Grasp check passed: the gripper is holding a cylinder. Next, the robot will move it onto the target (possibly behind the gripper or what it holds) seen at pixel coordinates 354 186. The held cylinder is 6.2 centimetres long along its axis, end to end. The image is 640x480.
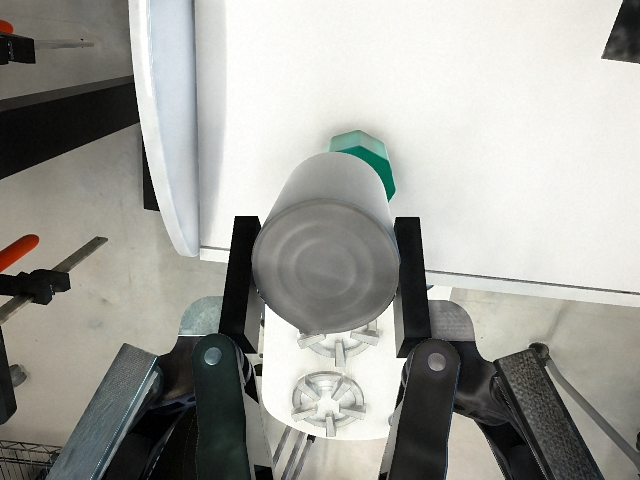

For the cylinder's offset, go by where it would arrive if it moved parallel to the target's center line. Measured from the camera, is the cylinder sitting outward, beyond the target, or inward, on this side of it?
Inward
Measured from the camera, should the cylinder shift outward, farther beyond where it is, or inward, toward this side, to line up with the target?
Outward
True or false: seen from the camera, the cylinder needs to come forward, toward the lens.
False
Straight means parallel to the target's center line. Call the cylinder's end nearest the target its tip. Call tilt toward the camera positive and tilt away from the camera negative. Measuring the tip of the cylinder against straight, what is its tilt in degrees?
-2°
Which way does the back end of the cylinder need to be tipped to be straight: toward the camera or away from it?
The back end needs to be tipped away from the camera.
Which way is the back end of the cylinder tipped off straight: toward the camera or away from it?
The back end is tipped toward the camera.
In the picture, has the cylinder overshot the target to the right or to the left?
It has overshot to the left.
